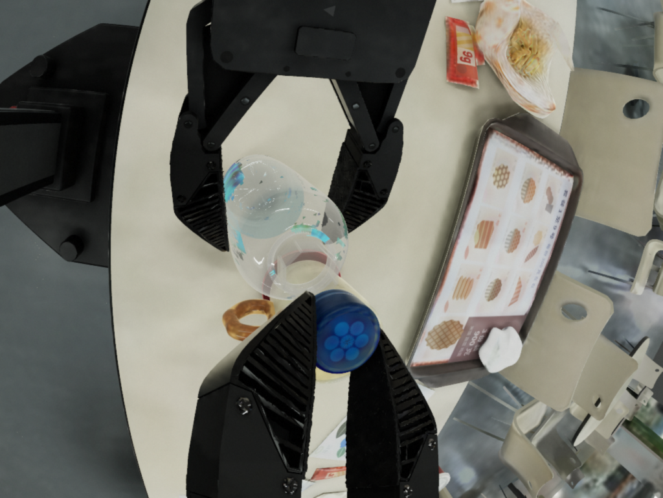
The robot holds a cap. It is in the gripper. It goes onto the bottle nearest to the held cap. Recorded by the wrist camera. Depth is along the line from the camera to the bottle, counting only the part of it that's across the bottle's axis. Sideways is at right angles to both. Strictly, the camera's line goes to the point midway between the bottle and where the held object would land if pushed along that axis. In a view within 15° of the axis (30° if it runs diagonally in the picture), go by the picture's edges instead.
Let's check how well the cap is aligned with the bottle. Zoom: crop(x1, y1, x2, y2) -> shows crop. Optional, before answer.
crop(210, 190, 430, 410)
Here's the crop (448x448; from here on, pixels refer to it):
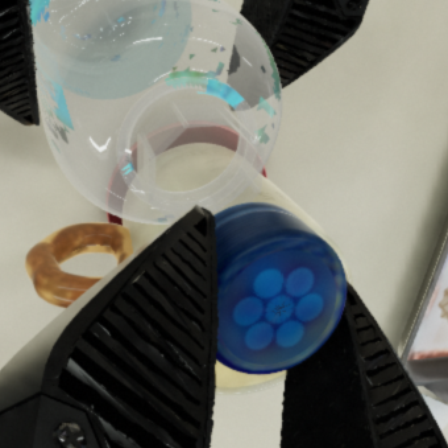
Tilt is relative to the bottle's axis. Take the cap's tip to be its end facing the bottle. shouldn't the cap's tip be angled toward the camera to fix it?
yes
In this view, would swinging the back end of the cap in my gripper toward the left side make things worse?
No
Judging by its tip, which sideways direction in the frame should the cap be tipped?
Right
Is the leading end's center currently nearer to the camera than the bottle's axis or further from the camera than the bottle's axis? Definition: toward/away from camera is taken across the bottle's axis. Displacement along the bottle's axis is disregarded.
Further
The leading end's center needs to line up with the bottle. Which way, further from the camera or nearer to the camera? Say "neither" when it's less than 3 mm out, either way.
Nearer
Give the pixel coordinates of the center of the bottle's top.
(207, 175)
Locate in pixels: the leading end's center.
(245, 272)
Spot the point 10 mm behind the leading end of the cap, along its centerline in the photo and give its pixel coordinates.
(265, 294)
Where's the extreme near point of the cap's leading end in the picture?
(208, 216)
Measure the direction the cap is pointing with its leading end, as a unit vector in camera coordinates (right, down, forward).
[-0.38, -0.22, 0.90]
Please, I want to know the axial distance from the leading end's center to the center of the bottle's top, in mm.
9.5
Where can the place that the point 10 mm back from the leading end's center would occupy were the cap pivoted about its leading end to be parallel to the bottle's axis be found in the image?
(262, 300)
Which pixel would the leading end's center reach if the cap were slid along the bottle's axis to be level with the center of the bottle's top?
(231, 249)
